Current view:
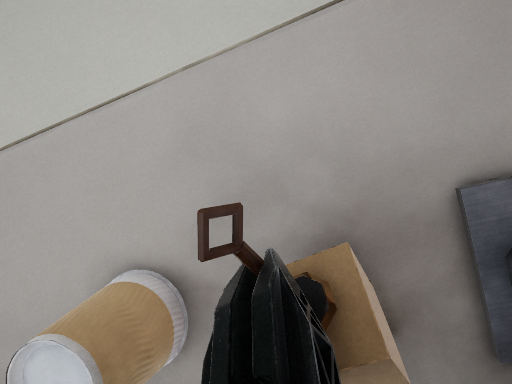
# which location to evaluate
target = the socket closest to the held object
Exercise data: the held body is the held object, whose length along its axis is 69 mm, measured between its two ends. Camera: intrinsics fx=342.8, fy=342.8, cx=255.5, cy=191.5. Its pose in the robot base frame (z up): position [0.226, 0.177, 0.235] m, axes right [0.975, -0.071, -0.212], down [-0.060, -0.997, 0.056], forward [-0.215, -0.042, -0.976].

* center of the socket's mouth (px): (300,306)
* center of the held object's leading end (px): (300,306)
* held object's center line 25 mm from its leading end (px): (271,279)
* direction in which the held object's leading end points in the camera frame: [0.52, 0.62, 0.59]
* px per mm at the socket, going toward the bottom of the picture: 2.3
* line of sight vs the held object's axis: 35°
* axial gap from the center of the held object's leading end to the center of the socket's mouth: 4.1 mm
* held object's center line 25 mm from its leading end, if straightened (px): (276,283)

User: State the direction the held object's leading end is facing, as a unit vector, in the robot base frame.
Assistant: [0.34, -0.67, -0.65]

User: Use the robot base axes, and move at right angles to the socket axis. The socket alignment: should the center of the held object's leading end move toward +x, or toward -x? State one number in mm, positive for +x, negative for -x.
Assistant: -1.5

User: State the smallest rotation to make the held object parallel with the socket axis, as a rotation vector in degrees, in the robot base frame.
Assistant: [5, 5, -3]

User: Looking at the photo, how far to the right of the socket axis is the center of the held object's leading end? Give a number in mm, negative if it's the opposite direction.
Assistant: 1.4

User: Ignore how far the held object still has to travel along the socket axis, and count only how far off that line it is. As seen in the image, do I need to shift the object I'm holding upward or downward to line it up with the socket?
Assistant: upward

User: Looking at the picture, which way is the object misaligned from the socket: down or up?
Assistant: Down

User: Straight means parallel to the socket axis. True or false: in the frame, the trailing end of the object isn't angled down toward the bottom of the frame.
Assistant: True

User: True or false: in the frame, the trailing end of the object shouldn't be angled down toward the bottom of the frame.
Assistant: False

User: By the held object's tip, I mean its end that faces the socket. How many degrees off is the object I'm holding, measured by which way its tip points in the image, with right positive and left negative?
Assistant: 5°

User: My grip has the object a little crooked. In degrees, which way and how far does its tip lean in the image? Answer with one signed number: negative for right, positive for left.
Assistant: -5°
